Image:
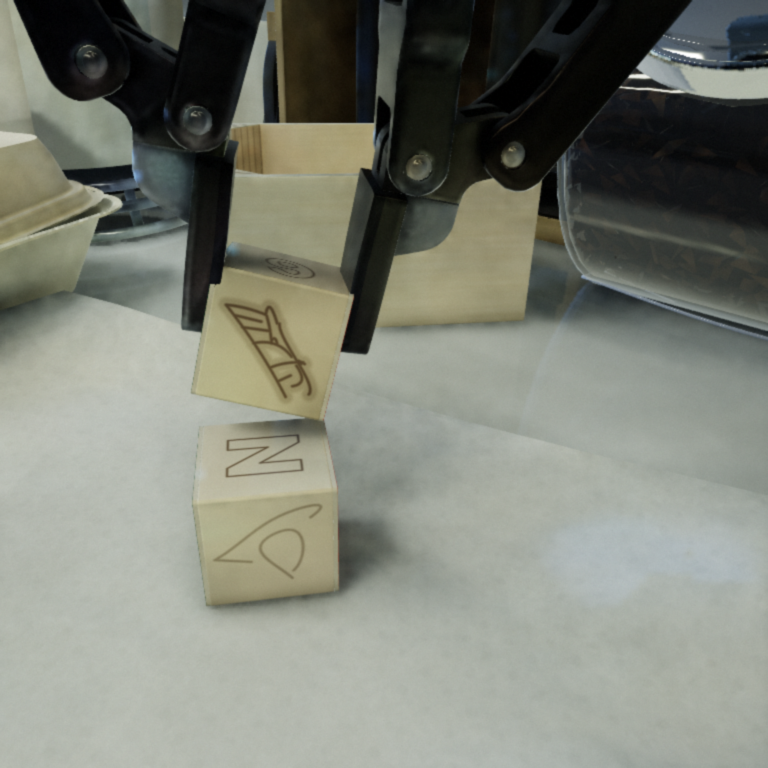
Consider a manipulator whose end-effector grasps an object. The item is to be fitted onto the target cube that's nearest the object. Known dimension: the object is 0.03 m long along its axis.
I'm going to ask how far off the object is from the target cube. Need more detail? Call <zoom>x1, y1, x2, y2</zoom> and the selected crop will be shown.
<zoom>40, 250, 420, 630</zoom>
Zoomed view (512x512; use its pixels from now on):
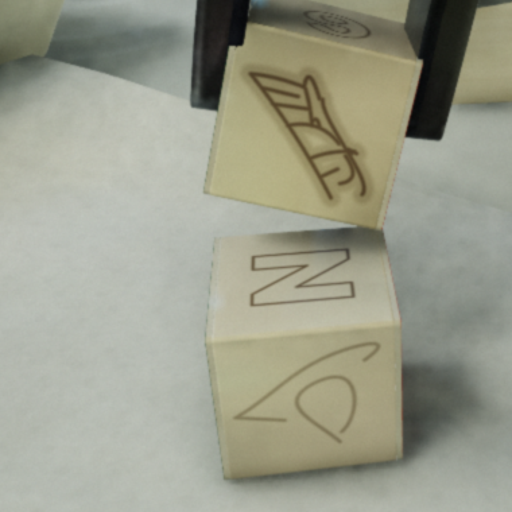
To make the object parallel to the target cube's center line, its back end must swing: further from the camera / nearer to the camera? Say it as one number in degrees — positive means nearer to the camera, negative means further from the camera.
6
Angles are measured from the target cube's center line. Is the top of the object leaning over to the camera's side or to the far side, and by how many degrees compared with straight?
To the far side, 6 degrees.
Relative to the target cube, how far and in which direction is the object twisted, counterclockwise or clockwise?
It's twisted 8° clockwise.
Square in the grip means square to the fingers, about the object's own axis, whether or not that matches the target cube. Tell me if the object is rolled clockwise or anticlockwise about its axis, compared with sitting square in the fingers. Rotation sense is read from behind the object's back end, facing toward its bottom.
Clockwise
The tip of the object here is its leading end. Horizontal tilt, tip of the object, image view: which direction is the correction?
Right
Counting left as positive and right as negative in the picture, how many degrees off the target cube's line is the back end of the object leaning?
-15°
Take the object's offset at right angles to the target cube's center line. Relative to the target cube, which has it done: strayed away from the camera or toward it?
away
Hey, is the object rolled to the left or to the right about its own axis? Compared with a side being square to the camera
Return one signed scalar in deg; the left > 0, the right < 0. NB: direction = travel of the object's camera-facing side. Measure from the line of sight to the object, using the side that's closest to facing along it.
1
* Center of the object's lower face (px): (301, 182)
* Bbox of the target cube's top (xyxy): [203, 222, 402, 340]
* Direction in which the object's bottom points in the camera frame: [-0.25, 0.91, 0.33]
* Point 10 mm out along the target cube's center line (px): (298, 224)
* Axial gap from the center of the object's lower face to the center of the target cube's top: 8 mm
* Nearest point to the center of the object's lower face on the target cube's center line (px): (299, 237)
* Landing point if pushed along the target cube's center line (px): (304, 218)
